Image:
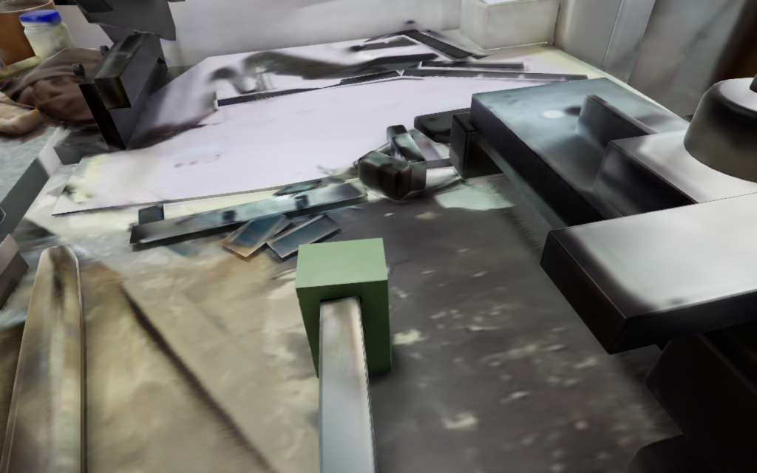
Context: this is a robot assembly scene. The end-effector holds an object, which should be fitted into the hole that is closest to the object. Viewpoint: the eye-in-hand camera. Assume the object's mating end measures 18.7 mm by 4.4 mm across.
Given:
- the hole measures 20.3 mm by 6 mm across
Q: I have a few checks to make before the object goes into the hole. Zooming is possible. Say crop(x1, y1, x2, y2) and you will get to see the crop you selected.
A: crop(280, 250, 440, 410)
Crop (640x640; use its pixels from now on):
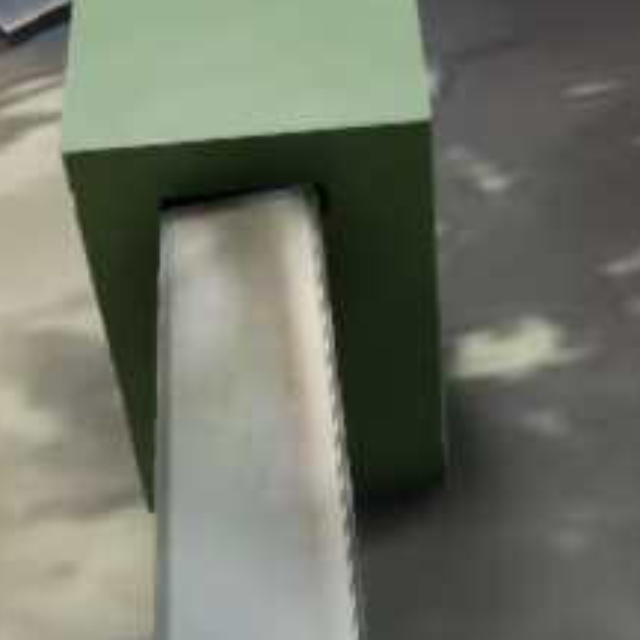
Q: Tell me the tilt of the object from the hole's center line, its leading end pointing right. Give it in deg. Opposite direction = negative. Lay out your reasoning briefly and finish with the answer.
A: Leading end at [239, 208]
30 mm back along its center line: [250, 442]
If it were straight, that would be at [242, 430]
The difference has a component of 7.5 px right
At about 9.9 px/mm, that's 7.5 / 9.9 = 0.8 mm
Its rear end leans asin(0.8 / 30) = 2° that way, so its leading end points left
So: -2
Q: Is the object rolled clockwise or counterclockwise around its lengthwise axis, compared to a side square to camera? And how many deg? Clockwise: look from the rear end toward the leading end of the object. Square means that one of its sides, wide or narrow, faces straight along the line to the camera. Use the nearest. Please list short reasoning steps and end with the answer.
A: Across its leading end, its midline runs from [162, 221] to [317, 194]
Square to the camera, that would run from [160, 212] to [318, 203]
So it's rolled about 11° counterclockwise
So: Counterclockwise, 11°
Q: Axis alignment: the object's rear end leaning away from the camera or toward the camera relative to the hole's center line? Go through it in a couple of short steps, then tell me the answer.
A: If it were straight, the object would be seen about 48° from end-on
It's seen about 52° from end-on
Its rear end leans 52 - 48 = 4° away from the camera, so its leading end points toward the camera
So: Away
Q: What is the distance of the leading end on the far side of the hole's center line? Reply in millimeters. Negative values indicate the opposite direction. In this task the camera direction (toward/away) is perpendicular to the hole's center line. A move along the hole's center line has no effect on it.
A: -1.7
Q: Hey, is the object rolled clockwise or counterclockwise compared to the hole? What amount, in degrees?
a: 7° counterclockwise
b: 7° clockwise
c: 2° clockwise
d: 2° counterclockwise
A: a
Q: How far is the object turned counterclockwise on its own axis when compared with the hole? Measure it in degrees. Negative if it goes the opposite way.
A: 7
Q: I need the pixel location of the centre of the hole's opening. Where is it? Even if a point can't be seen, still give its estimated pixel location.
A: [241, 207]
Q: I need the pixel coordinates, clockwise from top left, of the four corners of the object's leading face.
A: [158, 210], [313, 182], [320, 206], [167, 232]
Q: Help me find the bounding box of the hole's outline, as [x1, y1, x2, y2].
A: [150, 182, 331, 232]
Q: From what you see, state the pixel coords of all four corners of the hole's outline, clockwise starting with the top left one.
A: [150, 198], [327, 182], [331, 217], [157, 232]
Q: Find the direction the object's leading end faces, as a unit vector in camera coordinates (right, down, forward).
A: [-0.10, -0.69, 0.72]
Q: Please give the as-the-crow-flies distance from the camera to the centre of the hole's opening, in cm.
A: 20.4 cm
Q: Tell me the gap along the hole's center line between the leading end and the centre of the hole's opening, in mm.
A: 1.5 mm
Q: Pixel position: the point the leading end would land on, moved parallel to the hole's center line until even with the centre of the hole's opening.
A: [239, 198]
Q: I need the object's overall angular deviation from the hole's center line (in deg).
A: 5°
